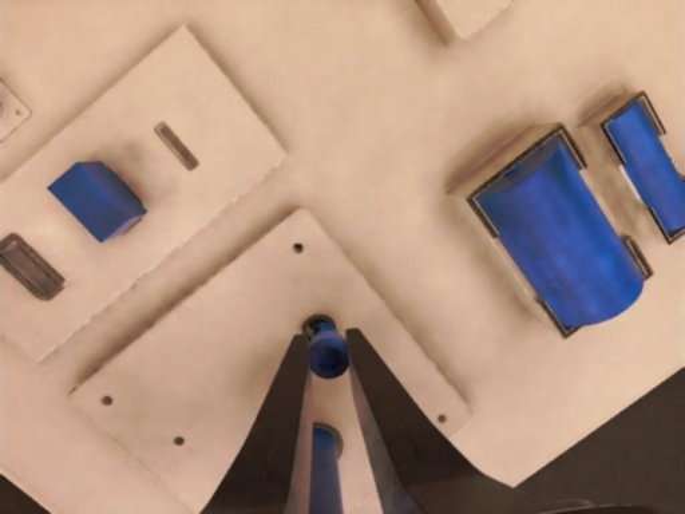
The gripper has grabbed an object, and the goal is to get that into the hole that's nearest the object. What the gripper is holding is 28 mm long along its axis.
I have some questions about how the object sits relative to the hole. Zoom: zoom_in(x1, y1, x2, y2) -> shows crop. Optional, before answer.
zoom_in(260, 280, 400, 420)
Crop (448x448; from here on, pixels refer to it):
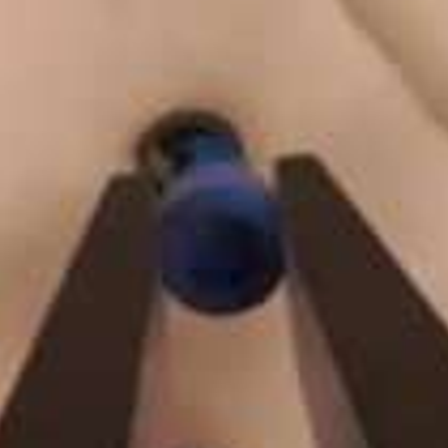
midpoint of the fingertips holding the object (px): (207, 200)
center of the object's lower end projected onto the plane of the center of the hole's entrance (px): (209, 156)
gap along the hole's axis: 3.4 mm
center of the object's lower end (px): (210, 168)
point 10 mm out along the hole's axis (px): (193, 196)
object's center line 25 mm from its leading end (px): (222, 240)
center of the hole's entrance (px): (190, 160)
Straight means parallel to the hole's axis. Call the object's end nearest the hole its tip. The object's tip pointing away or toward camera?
away
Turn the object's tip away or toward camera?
toward
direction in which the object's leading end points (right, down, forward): [-0.08, -0.10, 0.99]
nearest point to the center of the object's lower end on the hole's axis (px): (191, 171)
